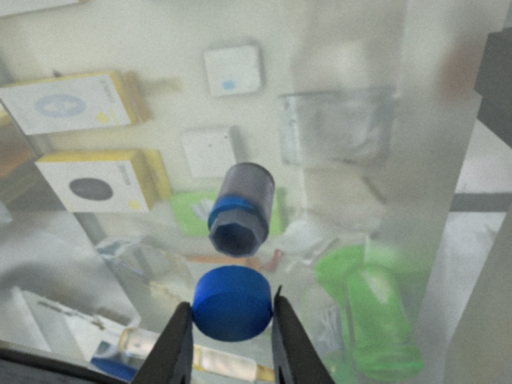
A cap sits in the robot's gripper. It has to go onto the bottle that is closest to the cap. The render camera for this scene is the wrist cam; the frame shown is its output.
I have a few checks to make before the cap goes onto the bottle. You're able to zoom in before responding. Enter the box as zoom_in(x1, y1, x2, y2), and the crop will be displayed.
zoom_in(140, 210, 310, 380)
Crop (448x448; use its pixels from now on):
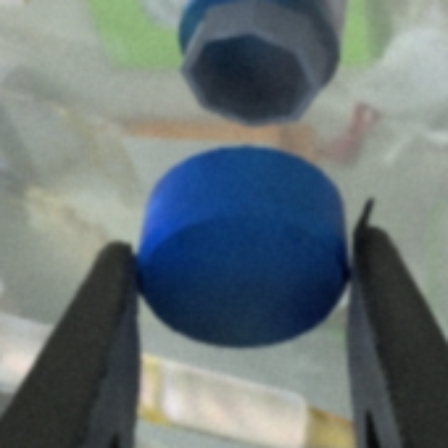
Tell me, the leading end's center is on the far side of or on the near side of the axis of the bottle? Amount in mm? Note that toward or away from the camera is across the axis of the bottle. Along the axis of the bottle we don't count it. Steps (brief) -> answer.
Leading end at [245, 220], bottle at [249, 79]
Gap along the axis ≈ 19.1 mm
Pushed straight on, it lands at [269, 109]
Its miss has a component of 24.3 px to the far side
Scale that way ≈ 4.63 px/mm
Offset = 24.3 / 4.63 = 5.2 mm
Final answer: 5.2 mm to the far side
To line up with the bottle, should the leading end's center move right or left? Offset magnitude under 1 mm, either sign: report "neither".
left
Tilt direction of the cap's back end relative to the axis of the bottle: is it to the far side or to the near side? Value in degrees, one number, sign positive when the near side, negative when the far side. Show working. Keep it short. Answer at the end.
Leading end at [245, 220]
10 mm back along its center line: [242, 287]
If it were straight, that would be at [229, 292]
The difference has a component of 6.7 px to the near side
At about 4.45 px/mm, that's 6.7 / 4.45 = 1.5 mm
Its back end leans asin(1.5 / 10) = 9° that way, so its leading end points to the far side
Final answer: 9
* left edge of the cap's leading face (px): [144, 208]
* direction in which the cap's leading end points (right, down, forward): [-0.04, -0.50, 0.87]
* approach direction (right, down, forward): [0.13, -0.59, 0.79]
